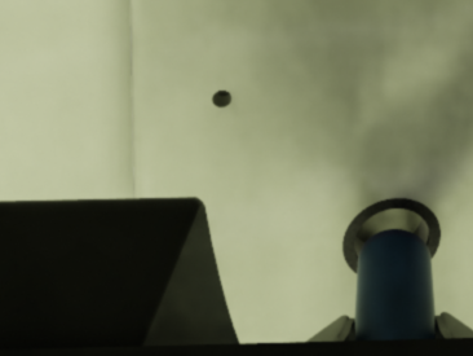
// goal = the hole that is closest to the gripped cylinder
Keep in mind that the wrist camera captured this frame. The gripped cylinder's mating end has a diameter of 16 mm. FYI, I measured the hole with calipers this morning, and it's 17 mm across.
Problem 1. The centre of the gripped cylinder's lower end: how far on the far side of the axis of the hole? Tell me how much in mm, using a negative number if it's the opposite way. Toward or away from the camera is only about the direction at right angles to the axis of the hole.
0.3

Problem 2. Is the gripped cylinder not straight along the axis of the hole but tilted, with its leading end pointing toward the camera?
No

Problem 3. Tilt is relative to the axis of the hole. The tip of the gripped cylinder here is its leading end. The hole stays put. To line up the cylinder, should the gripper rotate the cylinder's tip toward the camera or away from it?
Rotate the tip 5° toward the camera.

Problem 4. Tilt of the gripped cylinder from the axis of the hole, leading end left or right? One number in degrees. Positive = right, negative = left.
8

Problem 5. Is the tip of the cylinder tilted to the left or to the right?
The tip is tilted to the right.
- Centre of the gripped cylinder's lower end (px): (394, 259)
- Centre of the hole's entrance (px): (392, 241)
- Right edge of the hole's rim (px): (429, 230)
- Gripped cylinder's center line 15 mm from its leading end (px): (394, 314)
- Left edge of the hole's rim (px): (354, 251)
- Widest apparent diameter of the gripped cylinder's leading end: 73 px
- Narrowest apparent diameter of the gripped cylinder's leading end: 63 px
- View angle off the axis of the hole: 43°
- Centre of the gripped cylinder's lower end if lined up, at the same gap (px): (395, 257)
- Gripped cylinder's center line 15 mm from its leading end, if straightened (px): (406, 316)
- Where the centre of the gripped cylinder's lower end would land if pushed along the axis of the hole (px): (391, 242)
